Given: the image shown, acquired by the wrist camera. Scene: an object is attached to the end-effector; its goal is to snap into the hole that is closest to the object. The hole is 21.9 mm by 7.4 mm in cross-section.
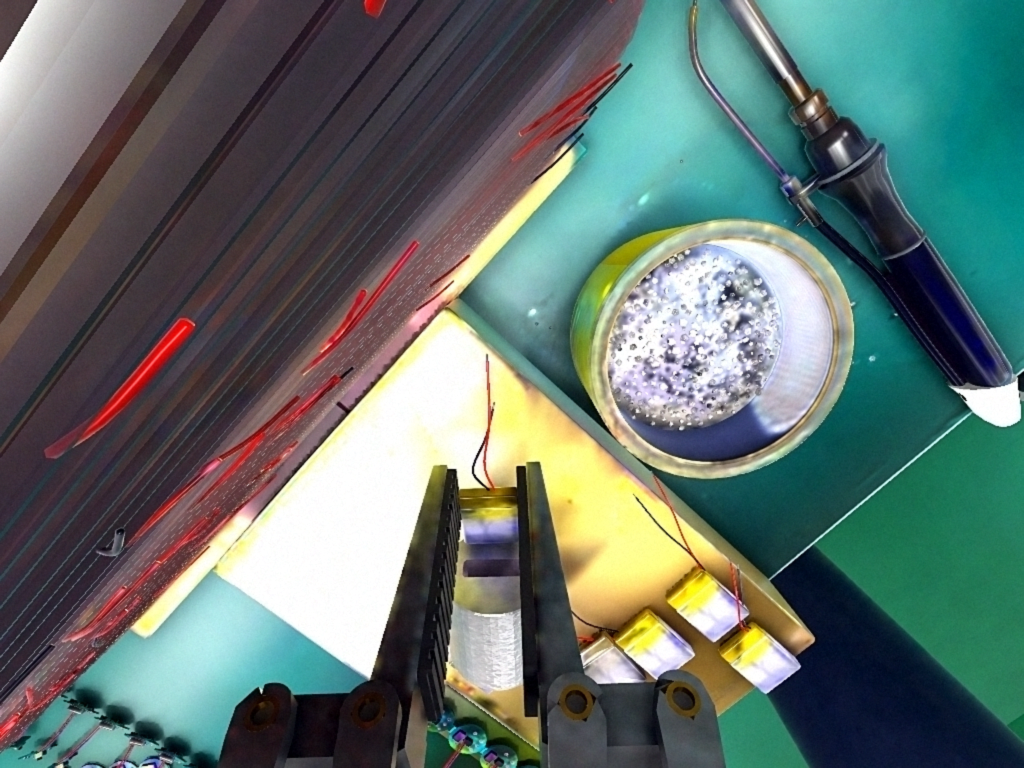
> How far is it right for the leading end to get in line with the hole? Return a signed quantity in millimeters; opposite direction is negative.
0.4
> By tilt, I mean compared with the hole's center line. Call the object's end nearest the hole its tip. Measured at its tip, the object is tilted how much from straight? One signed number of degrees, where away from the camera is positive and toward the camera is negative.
+17°
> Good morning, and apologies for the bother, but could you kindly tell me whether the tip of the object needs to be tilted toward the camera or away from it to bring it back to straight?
Toward
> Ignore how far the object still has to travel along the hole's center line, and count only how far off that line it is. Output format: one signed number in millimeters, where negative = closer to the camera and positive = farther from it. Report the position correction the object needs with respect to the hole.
-12.4
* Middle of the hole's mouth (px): [495, 567]
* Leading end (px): [492, 537]
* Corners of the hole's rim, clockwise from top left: [463, 560], [527, 558], [527, 576], [461, 577]
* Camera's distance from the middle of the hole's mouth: 17.5 cm
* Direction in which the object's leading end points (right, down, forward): [0.02, 0.72, 0.69]
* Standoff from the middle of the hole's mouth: 1.8 mm
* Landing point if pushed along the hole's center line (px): [492, 541]
